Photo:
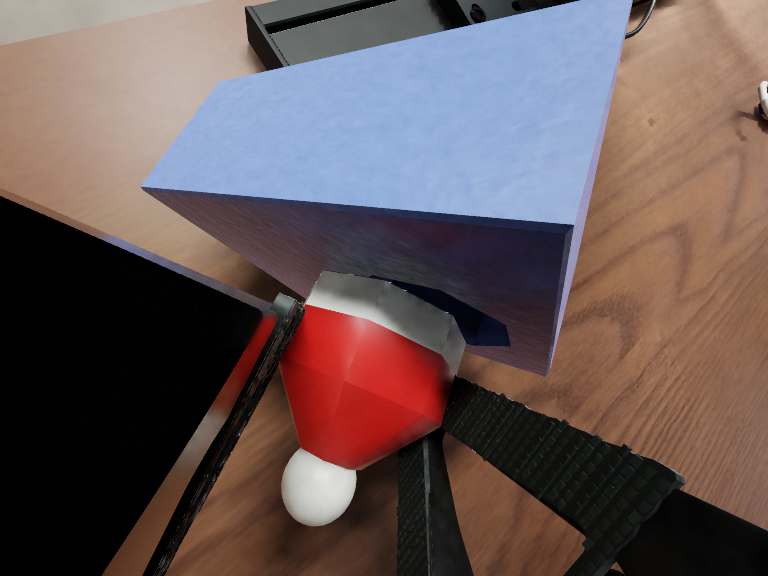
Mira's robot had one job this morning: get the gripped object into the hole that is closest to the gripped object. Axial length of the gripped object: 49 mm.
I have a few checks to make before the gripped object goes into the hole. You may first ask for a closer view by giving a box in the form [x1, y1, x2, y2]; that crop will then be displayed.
[210, 80, 650, 520]
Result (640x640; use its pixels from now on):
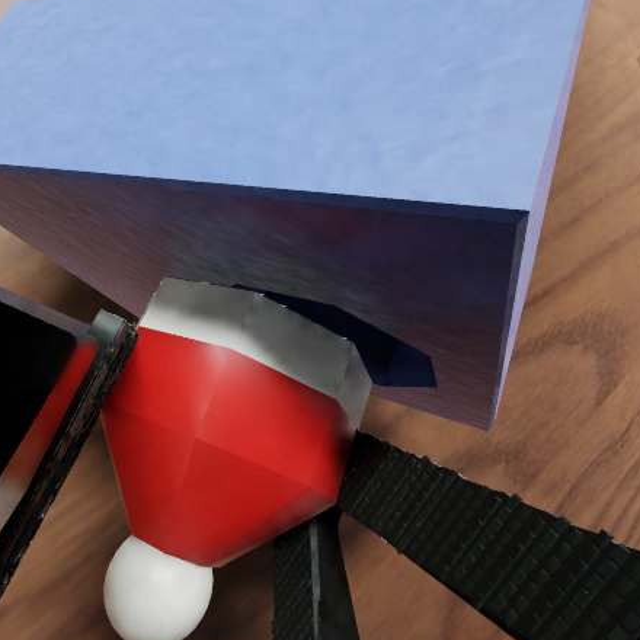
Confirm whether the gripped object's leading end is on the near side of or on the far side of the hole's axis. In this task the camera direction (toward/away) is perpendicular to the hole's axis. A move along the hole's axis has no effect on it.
Near side
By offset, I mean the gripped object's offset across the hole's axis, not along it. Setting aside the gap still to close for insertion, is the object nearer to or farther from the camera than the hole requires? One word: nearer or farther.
nearer
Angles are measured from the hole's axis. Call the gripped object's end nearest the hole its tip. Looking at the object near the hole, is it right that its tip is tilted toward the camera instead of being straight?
No
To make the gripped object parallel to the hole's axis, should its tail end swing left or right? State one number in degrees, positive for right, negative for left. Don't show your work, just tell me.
-1
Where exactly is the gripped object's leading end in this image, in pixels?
[257, 338]
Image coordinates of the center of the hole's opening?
[320, 342]
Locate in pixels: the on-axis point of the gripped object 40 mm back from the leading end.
[162, 575]
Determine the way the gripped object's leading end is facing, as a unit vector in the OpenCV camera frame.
[0.36, -0.86, 0.36]
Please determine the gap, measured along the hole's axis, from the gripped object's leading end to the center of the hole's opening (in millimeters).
4 mm
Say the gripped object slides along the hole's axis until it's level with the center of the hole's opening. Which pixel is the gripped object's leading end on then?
[266, 317]
